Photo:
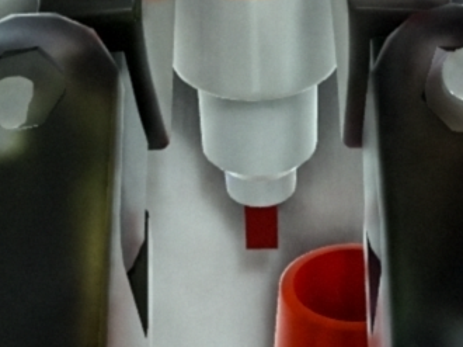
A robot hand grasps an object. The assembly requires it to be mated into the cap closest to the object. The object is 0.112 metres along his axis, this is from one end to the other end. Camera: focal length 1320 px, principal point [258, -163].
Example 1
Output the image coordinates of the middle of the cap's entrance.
[354, 284]

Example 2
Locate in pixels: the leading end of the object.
[262, 239]

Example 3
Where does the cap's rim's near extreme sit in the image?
[357, 321]

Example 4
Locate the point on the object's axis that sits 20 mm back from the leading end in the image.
[256, 63]

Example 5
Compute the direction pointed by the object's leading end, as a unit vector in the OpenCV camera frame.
[0.03, 0.94, 0.34]

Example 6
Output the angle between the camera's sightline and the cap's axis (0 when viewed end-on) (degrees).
56°

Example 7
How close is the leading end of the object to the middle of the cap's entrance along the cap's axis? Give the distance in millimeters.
3 mm

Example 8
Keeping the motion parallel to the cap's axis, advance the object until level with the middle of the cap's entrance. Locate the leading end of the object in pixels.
[263, 268]

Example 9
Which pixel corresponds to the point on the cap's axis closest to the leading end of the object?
[353, 255]

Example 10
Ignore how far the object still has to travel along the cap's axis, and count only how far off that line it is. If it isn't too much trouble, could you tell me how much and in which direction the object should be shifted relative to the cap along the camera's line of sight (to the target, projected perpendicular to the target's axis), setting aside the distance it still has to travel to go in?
3 mm toward the camera

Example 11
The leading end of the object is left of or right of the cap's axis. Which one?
Left

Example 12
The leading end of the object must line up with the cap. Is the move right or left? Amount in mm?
Right, 9 mm

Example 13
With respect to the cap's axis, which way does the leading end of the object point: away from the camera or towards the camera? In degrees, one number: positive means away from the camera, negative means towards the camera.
4

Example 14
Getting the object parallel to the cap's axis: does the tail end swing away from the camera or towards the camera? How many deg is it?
Away, 4°
